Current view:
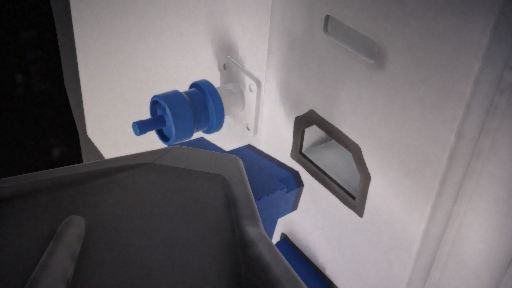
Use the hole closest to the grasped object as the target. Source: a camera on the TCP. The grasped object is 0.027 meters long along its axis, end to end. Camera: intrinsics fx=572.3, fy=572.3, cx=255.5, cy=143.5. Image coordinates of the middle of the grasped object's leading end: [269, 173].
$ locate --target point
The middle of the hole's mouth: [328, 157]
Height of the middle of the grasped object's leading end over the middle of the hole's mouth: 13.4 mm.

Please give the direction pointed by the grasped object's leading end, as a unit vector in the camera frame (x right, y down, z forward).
[0.62, -0.21, 0.76]
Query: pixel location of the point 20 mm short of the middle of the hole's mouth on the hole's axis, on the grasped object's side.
[249, 190]
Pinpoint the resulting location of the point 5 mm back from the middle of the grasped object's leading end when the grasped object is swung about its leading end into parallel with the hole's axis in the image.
[248, 182]
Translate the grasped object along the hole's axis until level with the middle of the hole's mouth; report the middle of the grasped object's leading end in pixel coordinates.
[319, 153]
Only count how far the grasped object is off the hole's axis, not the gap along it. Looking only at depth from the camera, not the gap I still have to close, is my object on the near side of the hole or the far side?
It's on the far side.
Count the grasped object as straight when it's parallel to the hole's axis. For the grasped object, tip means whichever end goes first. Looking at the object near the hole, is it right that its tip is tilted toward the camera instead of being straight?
No
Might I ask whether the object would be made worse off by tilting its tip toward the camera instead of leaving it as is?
No
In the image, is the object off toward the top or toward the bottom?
Top
